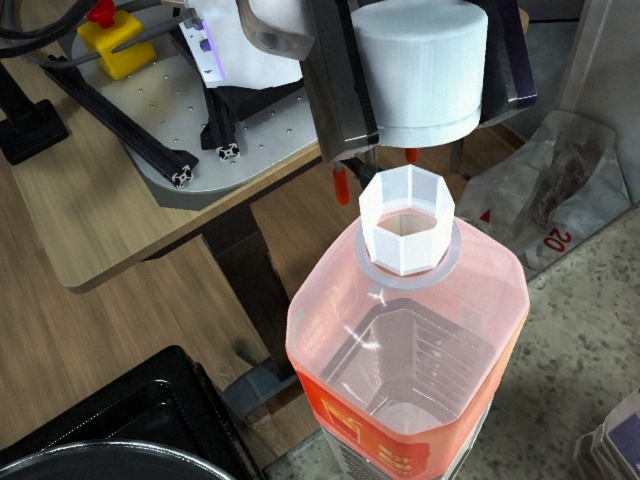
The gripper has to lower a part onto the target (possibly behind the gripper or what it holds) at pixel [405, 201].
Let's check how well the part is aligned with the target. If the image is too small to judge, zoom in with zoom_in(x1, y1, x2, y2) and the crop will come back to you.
zoom_in(200, 0, 590, 390)
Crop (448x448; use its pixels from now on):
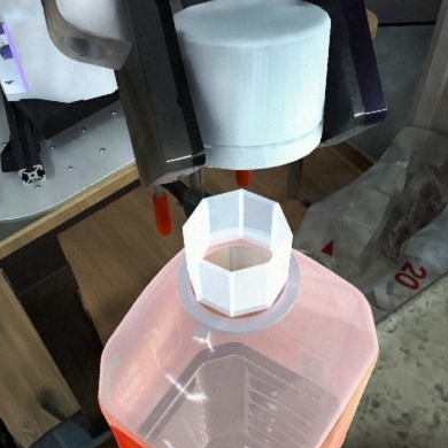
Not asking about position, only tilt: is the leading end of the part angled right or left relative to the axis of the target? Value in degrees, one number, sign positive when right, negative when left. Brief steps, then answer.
Leading end at (241, 134)
20 mm back along its center line: (244, 34)
If it were straight, that would be at (242, 53)
The difference has a component of 2.4 px right
At about 5.57 px/mm, that's 2.4 / 5.57 = 0.4 mm
Its tail end leans asin(0.4 / 20) = 1° that way, so its leading end points left
So: -1
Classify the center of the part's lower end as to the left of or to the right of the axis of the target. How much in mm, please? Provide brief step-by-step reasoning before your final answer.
Leading end at (241, 134), target at (236, 231)
Gap along the axis ≈ 30.8 mm
Pushed straight on, it lands at (241, 226)
Its miss has a component of 5.2 px right
Scale that way ≈ 4.14 px/mm
Offset = 5.2 / 4.14 = 1.3 mm
So: right, 1.3 mm
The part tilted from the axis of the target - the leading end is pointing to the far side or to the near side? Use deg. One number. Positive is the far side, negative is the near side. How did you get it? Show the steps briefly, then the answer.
Leading end at (241, 134)
20 mm back along its center line: (244, 34)
If it were straight, that would be at (242, 53)
The difference has a component of 24.9 px to the far side
At about 3.54 px/mm, that's 24.9 / 3.54 = 7.0 mm
Its tail end leans asin(7.0 / 20) = 20° that way, so its leading end points to the near side
So: -20
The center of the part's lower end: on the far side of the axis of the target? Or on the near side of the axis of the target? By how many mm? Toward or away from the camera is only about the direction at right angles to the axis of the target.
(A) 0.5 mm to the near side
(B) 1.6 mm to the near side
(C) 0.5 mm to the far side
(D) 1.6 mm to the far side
D
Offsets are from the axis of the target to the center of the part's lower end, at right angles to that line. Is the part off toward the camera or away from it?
away
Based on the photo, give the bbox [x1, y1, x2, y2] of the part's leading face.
[165, 105, 321, 170]
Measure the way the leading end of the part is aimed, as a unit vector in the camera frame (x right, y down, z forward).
[0.07, 0.80, 0.59]
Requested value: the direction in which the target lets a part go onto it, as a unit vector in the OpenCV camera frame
[0.13, 0.54, 0.83]
